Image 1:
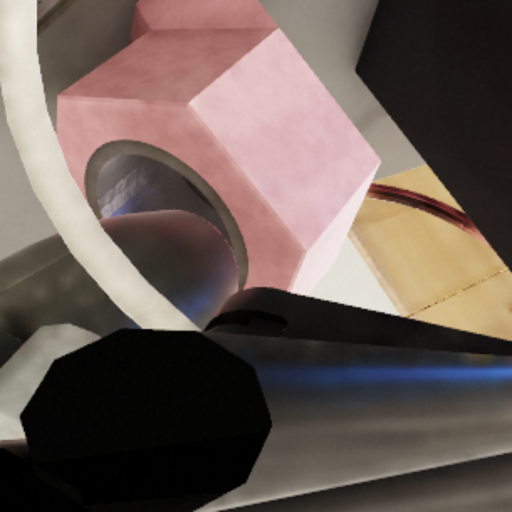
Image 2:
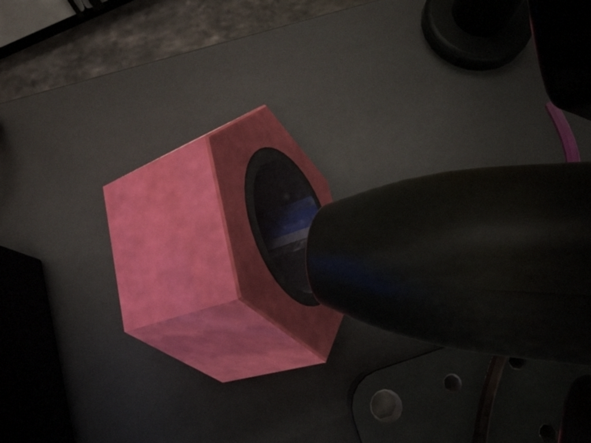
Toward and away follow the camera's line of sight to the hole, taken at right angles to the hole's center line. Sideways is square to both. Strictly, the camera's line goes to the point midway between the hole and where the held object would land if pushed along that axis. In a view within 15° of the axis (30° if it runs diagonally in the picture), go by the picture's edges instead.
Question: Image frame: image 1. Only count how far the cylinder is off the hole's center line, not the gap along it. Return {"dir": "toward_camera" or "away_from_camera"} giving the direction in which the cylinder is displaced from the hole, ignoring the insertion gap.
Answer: {"dir": "toward_camera"}
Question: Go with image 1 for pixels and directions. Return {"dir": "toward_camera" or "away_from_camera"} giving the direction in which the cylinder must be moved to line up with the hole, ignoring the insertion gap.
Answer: {"dir": "away_from_camera"}
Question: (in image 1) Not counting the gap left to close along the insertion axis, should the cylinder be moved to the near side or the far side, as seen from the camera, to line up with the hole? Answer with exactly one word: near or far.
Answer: far
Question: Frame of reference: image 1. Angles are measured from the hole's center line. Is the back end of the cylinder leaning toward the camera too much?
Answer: Yes
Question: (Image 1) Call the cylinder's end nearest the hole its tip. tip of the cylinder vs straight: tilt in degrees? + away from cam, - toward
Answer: +16°
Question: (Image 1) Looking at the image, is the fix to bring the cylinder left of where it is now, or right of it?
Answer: The fix is to bring it left.
